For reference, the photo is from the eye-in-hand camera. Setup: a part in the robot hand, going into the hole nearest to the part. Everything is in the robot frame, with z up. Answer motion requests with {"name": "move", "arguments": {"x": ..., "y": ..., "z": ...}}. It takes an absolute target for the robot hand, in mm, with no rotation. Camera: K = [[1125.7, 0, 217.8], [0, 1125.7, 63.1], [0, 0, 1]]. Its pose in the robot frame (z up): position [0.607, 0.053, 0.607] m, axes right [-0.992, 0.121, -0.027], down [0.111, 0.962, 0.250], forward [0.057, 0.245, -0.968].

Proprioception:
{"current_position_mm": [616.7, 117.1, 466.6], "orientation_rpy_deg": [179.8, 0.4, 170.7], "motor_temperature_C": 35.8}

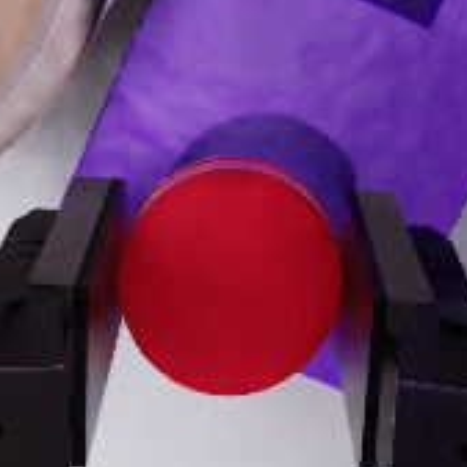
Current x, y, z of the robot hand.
[616.7, 117.1, 466.6]
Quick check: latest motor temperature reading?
35.8 C
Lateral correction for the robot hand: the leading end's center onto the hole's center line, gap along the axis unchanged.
{"name": "move", "arguments": {"x": 612.3, "y": 120.2, "z": 466.6}}
